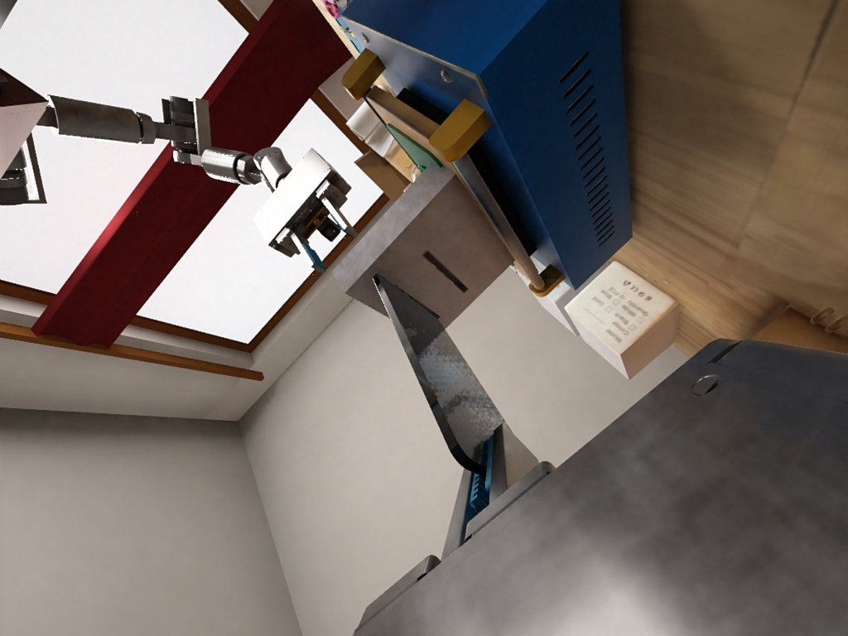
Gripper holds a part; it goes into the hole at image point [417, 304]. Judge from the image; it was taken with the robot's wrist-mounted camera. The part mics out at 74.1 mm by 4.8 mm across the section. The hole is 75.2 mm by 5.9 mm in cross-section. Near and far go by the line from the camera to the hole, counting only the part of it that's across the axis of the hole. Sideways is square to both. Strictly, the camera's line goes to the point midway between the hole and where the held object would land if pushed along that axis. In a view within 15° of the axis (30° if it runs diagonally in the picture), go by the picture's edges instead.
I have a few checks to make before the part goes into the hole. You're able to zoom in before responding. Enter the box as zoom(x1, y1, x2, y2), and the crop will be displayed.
zoom(260, 130, 610, 480)
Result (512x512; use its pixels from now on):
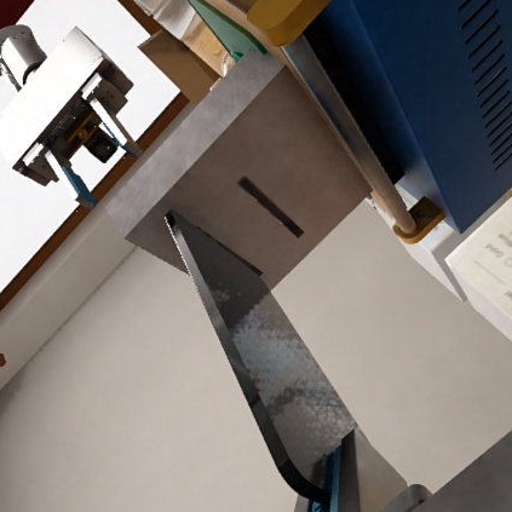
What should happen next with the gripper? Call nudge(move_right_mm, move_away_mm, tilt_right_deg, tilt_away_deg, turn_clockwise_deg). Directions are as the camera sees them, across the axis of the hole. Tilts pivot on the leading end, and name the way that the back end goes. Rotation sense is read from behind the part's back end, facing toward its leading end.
nudge(3.8, 28.0, 4, 17, 1)
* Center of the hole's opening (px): (229, 254)
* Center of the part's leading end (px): (215, 247)
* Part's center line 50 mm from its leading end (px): (244, 299)
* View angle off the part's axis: 32.9 deg
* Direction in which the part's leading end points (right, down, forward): [-0.31, -0.51, 0.80]
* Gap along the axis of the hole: 12.8 mm
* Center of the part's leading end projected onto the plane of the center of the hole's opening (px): (204, 233)
